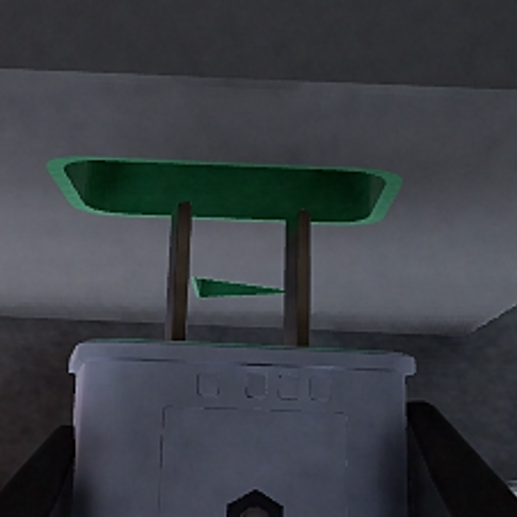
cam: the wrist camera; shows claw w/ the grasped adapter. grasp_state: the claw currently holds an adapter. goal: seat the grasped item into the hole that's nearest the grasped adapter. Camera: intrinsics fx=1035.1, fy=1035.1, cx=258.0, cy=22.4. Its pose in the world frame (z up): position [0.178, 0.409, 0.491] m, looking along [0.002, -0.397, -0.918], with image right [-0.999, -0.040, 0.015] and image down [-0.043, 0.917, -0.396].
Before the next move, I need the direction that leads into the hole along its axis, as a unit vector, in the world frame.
[0.00, -1.00, 0.00]

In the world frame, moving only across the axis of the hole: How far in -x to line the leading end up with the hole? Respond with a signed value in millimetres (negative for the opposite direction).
-1.9

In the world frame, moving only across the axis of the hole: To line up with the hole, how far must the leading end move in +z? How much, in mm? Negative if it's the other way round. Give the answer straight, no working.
-9.6

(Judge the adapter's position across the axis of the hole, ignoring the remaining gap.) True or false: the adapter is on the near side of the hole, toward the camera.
True

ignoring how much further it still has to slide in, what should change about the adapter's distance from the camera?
make it farther

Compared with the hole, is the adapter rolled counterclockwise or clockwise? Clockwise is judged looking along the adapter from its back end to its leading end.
clockwise

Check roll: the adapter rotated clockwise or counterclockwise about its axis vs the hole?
clockwise

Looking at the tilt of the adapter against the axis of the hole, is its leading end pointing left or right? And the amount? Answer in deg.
left, 1°

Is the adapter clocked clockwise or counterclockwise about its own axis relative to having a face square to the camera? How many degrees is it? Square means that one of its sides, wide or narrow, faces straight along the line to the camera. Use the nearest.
clockwise, 11°

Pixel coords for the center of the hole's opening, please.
(225, 194)

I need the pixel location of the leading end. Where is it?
(240, 211)

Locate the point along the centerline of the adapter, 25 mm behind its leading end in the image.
(233, 457)

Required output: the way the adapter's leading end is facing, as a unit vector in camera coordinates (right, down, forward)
[0.02, -0.92, 0.40]

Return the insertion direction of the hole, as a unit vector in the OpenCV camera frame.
[0.04, -0.92, 0.40]

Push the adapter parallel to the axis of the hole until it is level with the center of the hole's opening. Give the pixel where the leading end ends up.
(242, 174)
